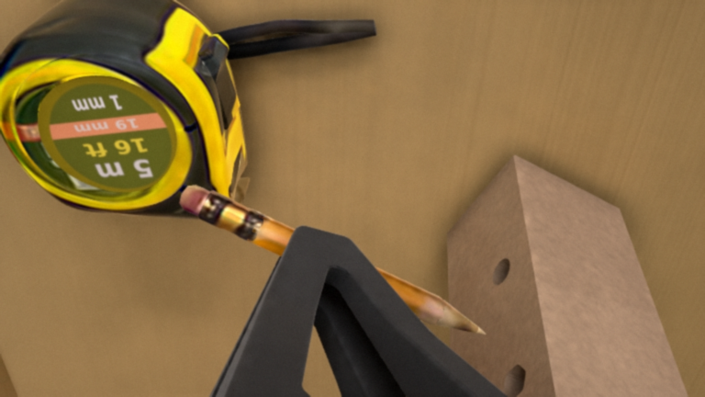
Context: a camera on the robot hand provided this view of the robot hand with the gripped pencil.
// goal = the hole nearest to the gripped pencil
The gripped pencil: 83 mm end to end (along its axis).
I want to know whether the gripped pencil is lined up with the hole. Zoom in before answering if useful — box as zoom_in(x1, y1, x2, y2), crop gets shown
zoom_in(380, 217, 560, 397)
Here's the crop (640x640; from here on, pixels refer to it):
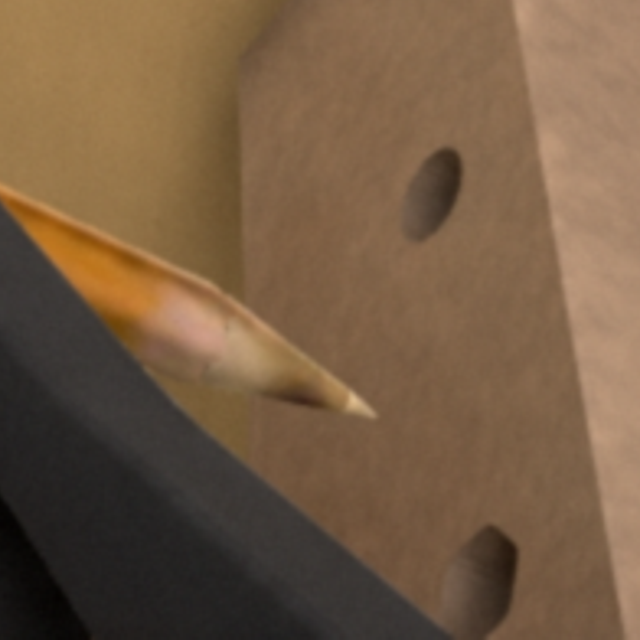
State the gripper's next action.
Move the gripped pencil 8.3 mm toward the bottom of the picture and 3.6 mm to the near side. Then guide it straight in.
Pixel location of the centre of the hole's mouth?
(477, 587)
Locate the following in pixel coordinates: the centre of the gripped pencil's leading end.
(379, 418)
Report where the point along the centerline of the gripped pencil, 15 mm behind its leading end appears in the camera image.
(200, 333)
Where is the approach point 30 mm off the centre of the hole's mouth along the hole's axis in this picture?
(110, 433)
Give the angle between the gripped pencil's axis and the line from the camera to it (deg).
64°
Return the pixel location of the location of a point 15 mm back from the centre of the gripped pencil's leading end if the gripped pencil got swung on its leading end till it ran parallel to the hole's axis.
(200, 340)
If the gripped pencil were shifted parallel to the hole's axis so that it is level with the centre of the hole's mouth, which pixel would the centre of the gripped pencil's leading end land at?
(492, 467)
